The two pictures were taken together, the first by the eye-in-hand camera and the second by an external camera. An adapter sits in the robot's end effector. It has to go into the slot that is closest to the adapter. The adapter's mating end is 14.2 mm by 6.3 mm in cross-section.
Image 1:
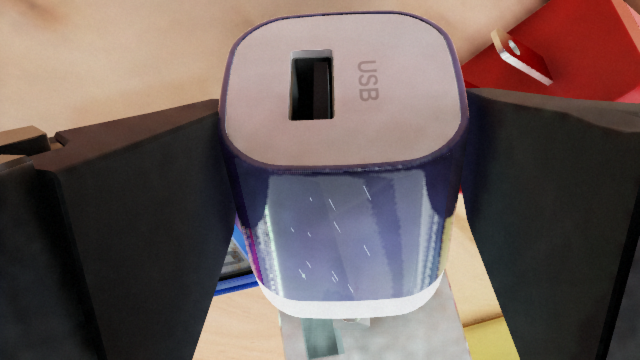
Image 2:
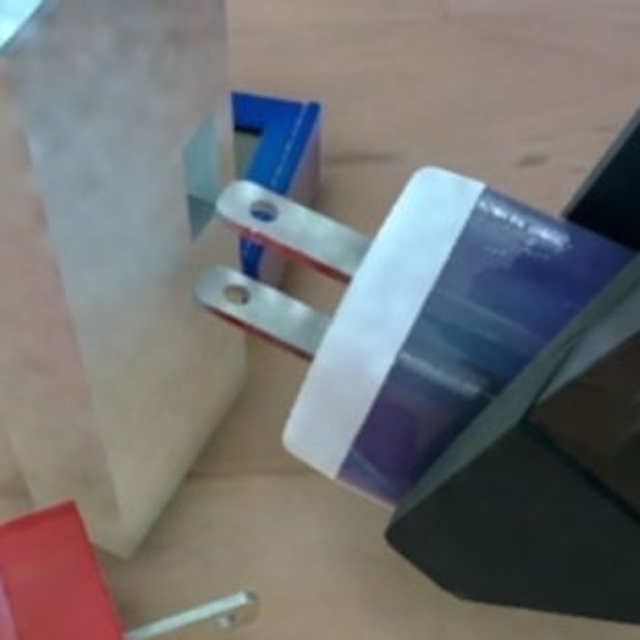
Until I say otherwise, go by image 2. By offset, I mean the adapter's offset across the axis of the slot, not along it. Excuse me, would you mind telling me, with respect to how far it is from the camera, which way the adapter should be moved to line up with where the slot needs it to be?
Farther from the camera
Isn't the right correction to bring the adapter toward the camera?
No
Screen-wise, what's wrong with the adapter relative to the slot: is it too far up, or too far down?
It's too far down on the screen.
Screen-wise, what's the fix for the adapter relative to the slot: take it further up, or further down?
Take it further up on the screen.
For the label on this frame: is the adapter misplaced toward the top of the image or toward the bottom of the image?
Bottom
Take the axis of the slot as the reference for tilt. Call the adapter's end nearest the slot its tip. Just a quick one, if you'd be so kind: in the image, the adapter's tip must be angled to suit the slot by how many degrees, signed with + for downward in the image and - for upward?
+5°
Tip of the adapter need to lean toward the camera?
No
